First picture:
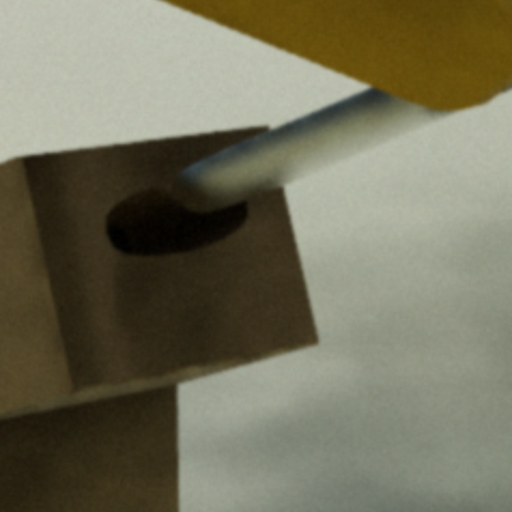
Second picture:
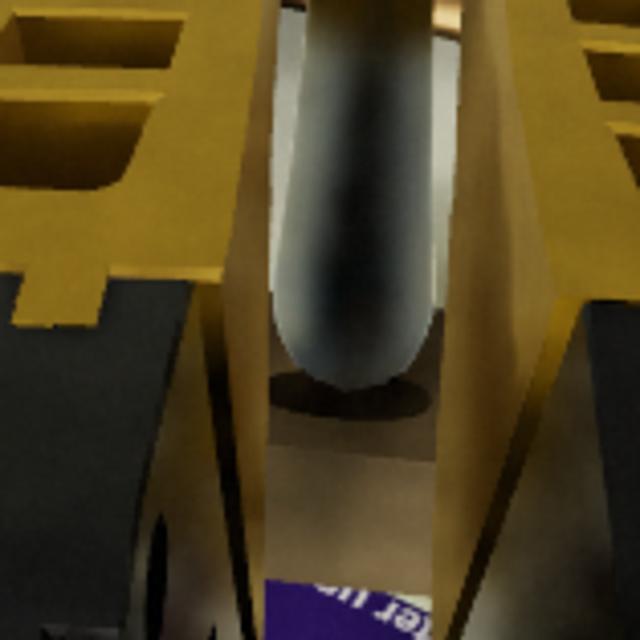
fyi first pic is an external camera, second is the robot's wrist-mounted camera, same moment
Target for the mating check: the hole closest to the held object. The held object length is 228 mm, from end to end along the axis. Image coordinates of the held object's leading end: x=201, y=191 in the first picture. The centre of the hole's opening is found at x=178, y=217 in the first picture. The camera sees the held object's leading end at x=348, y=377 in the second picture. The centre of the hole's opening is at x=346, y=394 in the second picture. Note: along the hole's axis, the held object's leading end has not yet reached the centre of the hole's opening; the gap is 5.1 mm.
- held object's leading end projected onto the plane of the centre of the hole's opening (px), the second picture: x=346, y=406
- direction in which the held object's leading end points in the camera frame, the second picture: [-0.12, 0.71, 0.70]
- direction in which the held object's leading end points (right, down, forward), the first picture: [-0.61, 0.27, 0.74]
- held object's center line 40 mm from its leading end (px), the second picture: x=369, y=96
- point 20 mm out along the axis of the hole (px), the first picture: x=292, y=176
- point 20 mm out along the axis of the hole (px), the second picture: x=355, y=270
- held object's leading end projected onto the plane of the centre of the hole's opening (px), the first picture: x=173, y=201

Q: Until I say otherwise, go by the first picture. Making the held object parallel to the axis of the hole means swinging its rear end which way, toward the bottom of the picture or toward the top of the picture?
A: down

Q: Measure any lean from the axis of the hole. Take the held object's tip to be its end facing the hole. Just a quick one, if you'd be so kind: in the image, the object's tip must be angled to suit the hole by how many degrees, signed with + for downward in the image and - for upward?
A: -2°
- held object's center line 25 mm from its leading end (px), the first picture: x=346, y=128
